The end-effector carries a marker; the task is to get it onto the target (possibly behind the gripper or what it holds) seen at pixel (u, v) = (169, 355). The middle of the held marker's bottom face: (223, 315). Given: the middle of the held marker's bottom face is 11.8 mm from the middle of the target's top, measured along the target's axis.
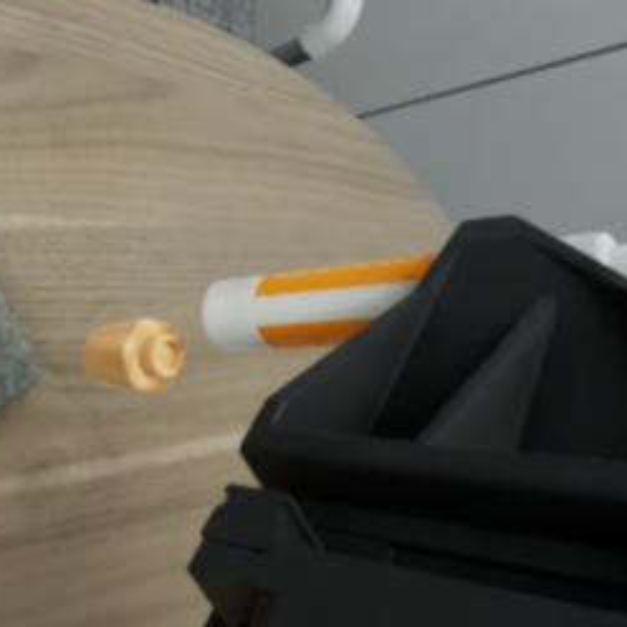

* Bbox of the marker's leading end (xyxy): [201, 280, 244, 351]
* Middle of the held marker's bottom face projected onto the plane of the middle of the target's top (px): (193, 317)
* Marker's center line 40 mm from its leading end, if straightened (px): (348, 310)
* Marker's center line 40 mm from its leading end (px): (362, 303)
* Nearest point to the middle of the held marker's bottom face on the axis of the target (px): (199, 356)
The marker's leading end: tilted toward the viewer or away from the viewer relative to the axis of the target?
Toward
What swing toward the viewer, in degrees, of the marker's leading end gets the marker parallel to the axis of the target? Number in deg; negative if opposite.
-8.2
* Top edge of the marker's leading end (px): (221, 280)
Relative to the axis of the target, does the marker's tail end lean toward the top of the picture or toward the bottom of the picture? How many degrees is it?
Up, 2.3°
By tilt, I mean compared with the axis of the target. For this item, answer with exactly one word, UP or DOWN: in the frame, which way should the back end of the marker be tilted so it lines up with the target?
DOWN
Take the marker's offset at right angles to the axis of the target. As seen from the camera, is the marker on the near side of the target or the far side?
far
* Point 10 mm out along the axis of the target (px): (194, 356)
